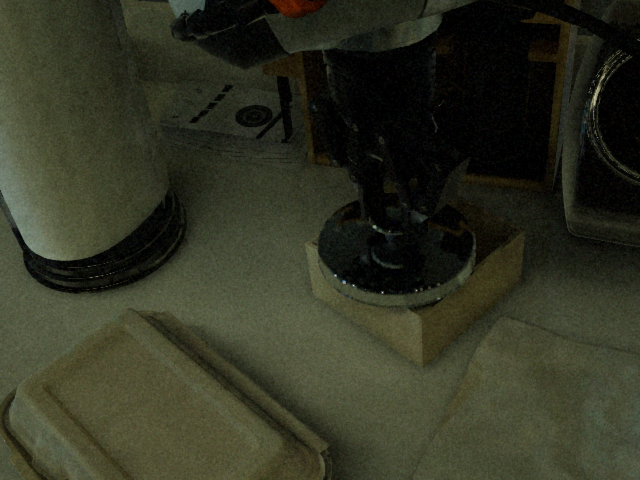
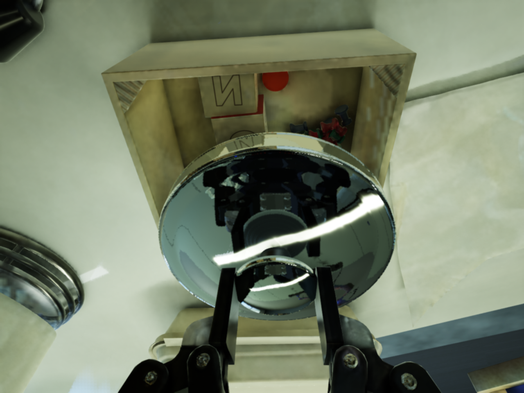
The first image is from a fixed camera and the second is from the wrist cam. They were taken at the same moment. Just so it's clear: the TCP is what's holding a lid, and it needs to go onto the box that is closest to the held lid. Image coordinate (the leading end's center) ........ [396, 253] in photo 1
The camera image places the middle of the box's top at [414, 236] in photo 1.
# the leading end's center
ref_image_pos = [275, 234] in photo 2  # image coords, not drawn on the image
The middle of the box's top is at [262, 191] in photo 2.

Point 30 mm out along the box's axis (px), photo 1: [413, 209]
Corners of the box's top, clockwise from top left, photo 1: [304, 242], [406, 168], [525, 229], [422, 318]
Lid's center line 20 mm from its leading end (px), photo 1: [395, 234]
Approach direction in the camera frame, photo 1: [0.10, 0.74, 0.67]
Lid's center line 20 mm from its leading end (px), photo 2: [275, 259]
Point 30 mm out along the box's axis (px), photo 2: [261, 230]
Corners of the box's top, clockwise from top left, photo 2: [95, 72], [418, 52], [367, 266], [172, 271]
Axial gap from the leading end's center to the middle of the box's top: 4.1 mm
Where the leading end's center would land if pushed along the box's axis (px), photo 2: [274, 229]
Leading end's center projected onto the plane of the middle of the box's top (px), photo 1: [396, 257]
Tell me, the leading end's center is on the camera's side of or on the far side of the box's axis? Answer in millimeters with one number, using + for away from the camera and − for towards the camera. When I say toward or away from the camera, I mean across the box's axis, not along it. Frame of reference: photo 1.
-25.0
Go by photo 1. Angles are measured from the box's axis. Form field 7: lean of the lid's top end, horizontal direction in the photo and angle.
Right, 2°
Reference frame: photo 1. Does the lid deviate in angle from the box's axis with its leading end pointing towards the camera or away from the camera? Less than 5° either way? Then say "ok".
ok
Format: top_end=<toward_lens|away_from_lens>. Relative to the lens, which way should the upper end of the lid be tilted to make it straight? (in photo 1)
top_end=toward_lens
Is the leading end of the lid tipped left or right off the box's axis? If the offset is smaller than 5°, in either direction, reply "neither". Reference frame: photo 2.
neither
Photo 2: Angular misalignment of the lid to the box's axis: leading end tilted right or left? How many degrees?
1° right
